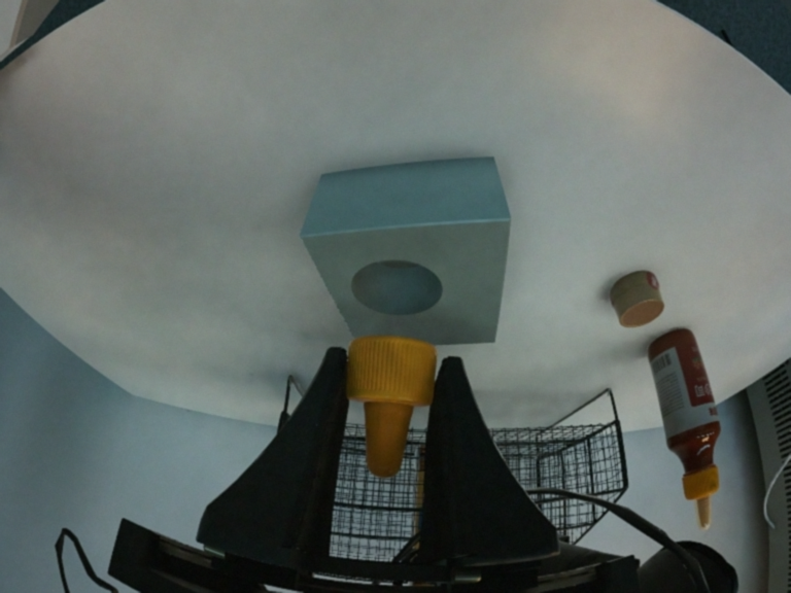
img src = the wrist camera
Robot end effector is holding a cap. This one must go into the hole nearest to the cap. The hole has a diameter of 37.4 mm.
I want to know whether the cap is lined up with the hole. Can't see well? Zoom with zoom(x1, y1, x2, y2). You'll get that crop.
zoom(200, 110, 620, 530)
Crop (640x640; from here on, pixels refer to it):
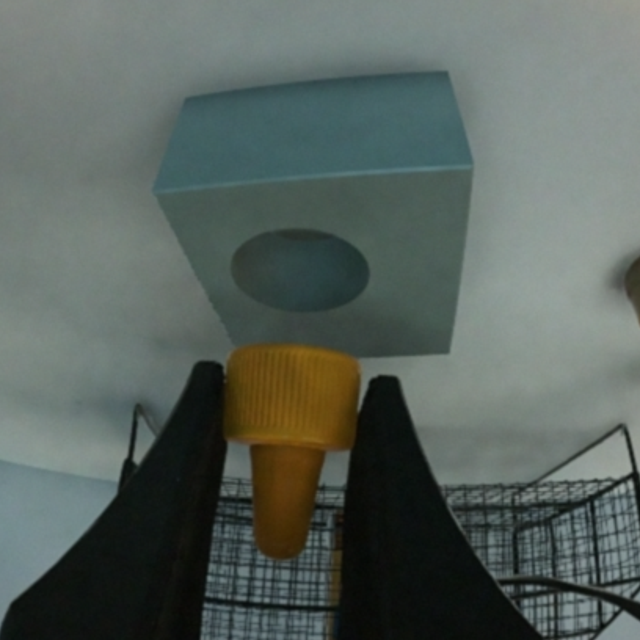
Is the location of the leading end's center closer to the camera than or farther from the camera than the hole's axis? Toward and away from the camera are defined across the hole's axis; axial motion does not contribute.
closer
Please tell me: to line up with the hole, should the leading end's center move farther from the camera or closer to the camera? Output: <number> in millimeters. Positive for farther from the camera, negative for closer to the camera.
3.5
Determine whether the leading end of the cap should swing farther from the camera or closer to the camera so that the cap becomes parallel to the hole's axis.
farther
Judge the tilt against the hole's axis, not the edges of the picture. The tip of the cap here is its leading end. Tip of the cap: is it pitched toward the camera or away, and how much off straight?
Toward, 13°
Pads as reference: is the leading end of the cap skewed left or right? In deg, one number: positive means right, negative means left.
0
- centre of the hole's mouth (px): [299, 274]
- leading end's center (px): [294, 361]
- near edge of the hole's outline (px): [302, 228]
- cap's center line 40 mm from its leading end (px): [280, 534]
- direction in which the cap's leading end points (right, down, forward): [0.07, -0.92, 0.37]
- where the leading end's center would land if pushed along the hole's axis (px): [301, 267]
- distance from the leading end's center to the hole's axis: 3.5 mm
